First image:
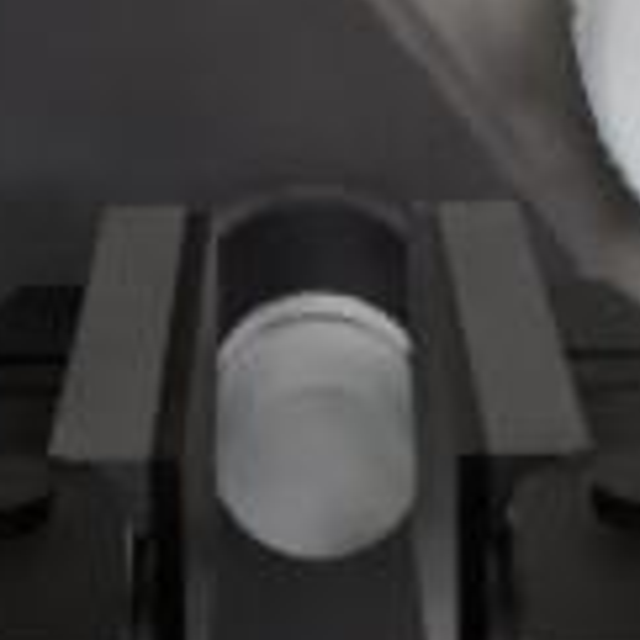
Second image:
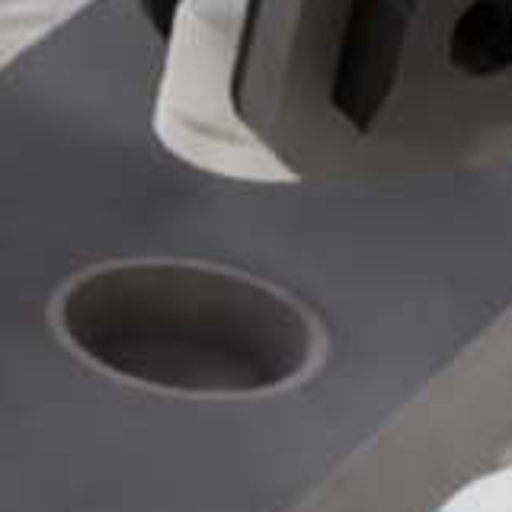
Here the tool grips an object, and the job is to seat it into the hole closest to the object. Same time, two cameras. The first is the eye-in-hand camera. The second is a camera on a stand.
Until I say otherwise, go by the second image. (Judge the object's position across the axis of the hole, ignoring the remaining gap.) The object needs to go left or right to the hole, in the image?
Left

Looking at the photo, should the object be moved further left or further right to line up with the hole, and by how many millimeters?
Further left, 3 mm

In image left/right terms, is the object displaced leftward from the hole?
No

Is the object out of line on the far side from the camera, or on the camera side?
On the far side from the camera, 1 mm.
